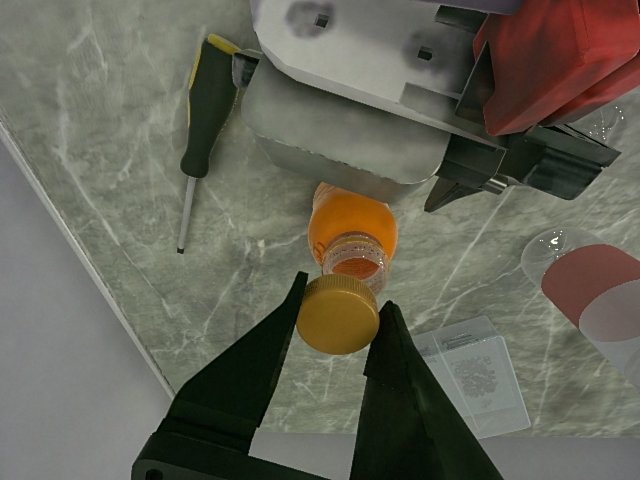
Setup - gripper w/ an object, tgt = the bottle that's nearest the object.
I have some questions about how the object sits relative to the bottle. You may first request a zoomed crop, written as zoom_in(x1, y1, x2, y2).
zoom_in(250, 200, 420, 370)
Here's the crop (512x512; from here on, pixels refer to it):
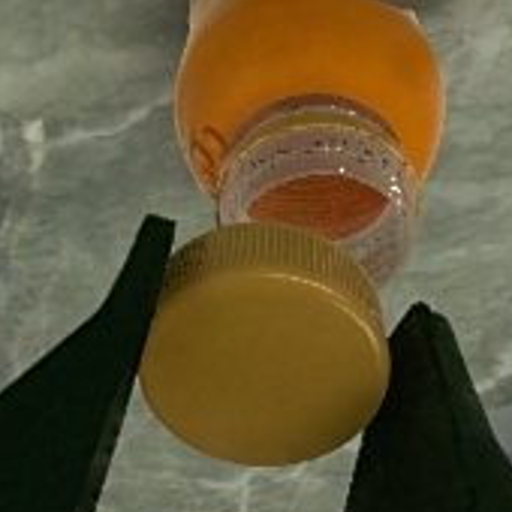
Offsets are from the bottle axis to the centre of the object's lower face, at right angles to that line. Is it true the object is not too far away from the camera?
No
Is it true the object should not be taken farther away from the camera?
Yes
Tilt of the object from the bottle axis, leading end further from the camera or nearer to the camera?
further
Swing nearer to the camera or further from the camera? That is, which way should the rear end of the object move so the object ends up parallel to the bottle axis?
further
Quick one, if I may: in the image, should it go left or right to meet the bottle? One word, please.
right
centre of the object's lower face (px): [262, 324]
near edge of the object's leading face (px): [255, 220]
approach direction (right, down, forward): [0.05, -0.50, 0.86]
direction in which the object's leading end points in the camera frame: [0.07, -0.40, 0.91]
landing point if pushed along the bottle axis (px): [262, 254]
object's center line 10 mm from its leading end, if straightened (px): [262, 369]
